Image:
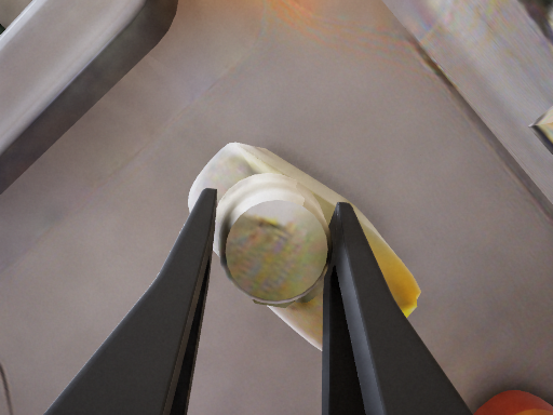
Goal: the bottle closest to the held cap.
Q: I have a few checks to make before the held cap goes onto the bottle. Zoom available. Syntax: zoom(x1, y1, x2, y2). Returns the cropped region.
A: zoom(100, 70, 410, 380)
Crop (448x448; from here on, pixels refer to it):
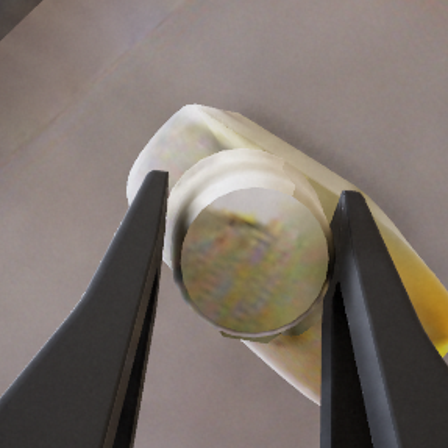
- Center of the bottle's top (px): [252, 287]
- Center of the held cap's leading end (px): [242, 228]
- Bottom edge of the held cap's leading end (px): [242, 306]
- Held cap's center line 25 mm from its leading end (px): [254, 258]
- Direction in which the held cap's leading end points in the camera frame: [-0.09, -0.15, 0.98]
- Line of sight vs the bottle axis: 12°
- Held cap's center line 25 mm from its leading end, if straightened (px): [226, 247]
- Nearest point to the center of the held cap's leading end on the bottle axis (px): [243, 307]
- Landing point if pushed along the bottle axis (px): [251, 217]
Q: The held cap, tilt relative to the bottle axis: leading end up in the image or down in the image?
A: Up
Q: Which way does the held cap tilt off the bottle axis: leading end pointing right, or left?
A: Left
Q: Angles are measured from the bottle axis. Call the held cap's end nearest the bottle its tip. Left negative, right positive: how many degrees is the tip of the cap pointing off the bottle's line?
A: -10°
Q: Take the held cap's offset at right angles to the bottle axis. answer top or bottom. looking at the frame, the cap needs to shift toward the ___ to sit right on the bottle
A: bottom
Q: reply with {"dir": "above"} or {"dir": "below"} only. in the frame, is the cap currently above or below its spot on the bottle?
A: {"dir": "above"}
